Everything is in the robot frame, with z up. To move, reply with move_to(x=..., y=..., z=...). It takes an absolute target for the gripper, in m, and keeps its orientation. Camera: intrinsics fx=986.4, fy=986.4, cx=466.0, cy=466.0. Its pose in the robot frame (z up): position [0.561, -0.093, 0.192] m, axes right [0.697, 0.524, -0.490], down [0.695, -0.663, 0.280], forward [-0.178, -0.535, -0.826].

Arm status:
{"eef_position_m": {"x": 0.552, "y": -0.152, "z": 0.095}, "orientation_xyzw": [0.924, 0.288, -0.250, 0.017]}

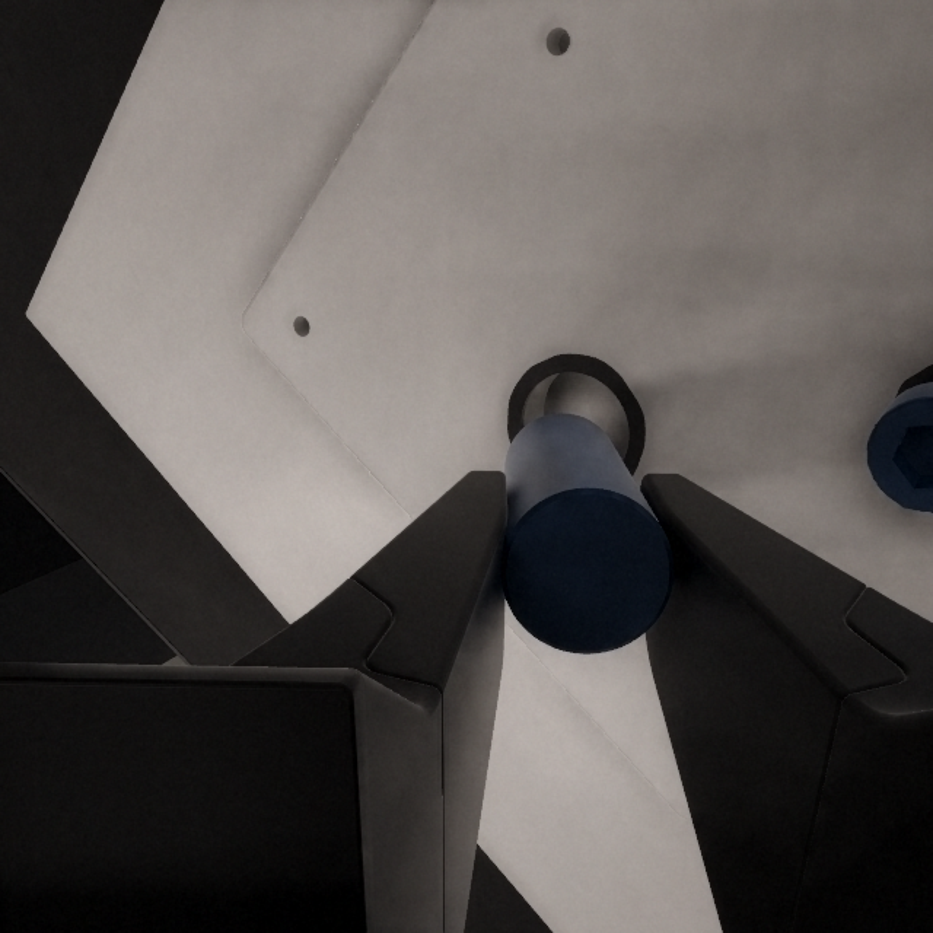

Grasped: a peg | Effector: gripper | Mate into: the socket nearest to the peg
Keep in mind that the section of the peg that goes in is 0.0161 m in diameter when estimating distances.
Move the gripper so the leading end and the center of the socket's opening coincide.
move_to(x=0.549, y=-0.149, z=0.089)
